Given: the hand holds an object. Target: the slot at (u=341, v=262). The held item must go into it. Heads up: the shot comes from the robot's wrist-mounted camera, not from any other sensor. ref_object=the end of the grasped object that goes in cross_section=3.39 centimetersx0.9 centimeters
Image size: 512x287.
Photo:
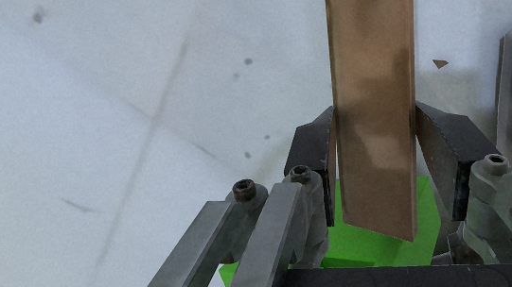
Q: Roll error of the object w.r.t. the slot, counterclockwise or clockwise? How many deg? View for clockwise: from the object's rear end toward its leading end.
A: 0 degrees
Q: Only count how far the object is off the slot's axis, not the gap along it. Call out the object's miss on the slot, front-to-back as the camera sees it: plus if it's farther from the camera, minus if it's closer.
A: -7 mm
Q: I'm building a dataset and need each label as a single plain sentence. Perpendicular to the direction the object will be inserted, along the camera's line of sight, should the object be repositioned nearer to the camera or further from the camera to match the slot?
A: It should be repositioned further from the camera.
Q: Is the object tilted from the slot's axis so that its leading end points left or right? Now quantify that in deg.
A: Left, 13 degrees
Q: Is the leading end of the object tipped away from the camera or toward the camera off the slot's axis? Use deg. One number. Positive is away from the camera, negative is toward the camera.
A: 3
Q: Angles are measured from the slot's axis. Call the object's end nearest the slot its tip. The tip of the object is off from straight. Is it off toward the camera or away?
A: away
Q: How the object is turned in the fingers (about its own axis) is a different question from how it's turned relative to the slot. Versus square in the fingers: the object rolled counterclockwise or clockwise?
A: Clockwise
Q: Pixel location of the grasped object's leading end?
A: (379, 228)
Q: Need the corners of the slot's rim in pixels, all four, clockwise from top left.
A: (318, 252), (377, 258), (369, 274), (308, 265)
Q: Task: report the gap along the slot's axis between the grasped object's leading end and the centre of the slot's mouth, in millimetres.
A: 15 mm
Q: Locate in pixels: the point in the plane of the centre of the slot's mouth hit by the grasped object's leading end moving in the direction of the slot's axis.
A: (387, 256)
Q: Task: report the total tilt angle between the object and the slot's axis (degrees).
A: 13 degrees
